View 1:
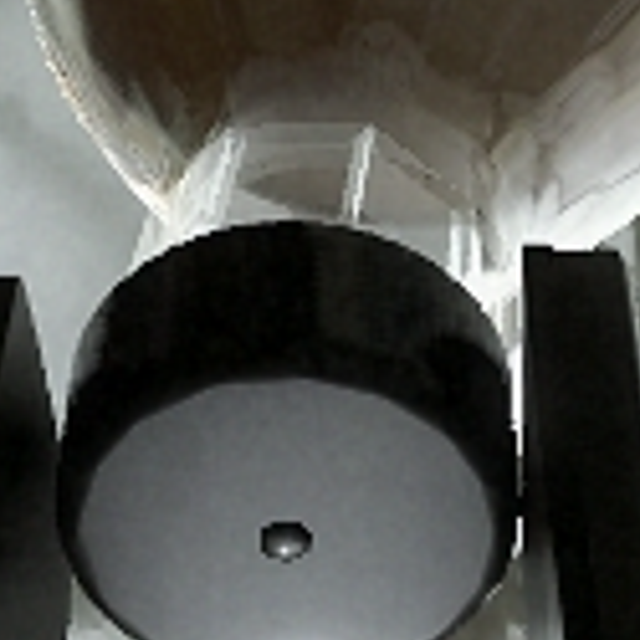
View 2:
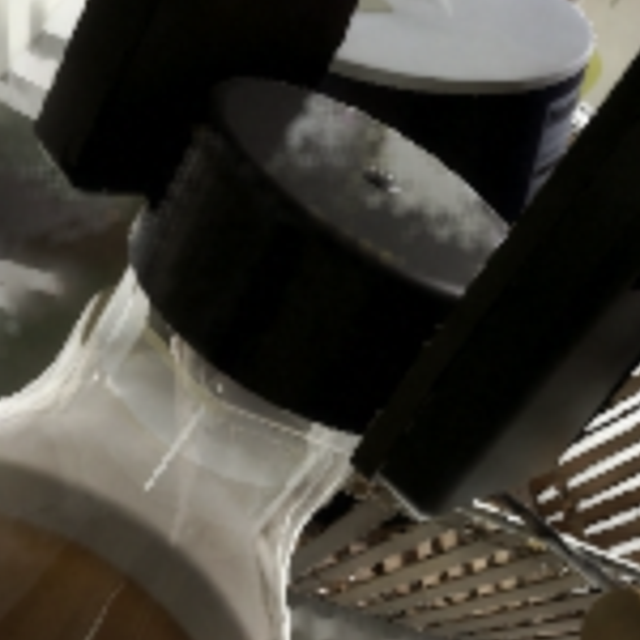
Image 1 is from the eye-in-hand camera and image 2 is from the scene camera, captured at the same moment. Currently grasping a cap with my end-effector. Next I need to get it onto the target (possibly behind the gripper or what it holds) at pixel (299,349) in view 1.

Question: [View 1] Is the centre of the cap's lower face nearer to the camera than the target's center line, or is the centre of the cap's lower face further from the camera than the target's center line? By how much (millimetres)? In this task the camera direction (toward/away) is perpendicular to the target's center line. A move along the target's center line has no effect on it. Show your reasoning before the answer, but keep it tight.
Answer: View 1: leading end at x=291, y=403, target at x=299, y=349
View 2: leading end at x=302, y=315, target at x=264, y=342
Let g be the gap along the axis, d the offset away from view 1's camera, and s the offset to the right in view 1
s ≈ 0.2 mm
In view 1 it looks 3.6 mm out along the axis: 0.63 g + 0.77 d = 3.6
In view 2 it looks 1.2 mm across the axis (right is positive): 0.66 d - 0.76 s = 1.2
Solving: g = 3.2 mm, d = 2.0 mm
Answer: Further, 2.0 mm
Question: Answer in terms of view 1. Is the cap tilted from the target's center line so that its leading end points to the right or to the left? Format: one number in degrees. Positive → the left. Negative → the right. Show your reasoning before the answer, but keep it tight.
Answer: Leading end at x=291, y=403
10 mm back along its center line: x=284, y=505
If it were straight, that would be at x=271, y=505
The difference has a component of 12.6 px to the right
At about 15.88 px/mm, that's 12.6 / 15.88 = 0.8 mm
Its tail end leans asin(0.8 / 10) = 5° that way, so its leading end points to the left
Answer: +5
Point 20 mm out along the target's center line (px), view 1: x=257, y=557
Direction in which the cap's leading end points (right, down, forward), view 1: [-0.01, -0.66, 0.75]
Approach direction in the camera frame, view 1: [0.08, -0.66, 0.75]
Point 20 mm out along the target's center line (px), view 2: x=400, y=152
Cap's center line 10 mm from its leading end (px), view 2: x=361, y=218
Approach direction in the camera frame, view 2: [-0.56, 0.65, 0.51]
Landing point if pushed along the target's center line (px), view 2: x=282, y=342
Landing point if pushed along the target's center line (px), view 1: x=297, y=373
